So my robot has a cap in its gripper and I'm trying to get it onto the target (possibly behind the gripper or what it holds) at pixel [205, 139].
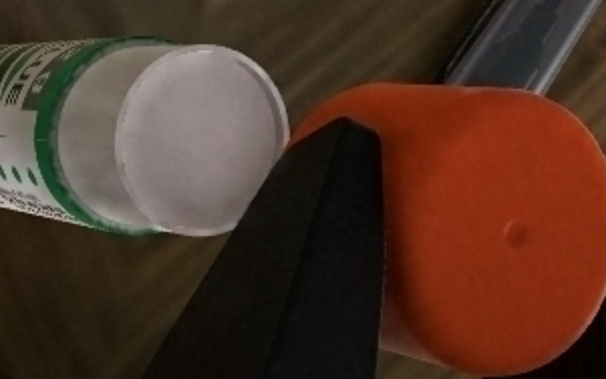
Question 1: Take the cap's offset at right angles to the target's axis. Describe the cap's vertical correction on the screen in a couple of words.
Move it up

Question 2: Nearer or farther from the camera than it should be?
farther

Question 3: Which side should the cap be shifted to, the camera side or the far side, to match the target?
The camera side, 4.2 mm.
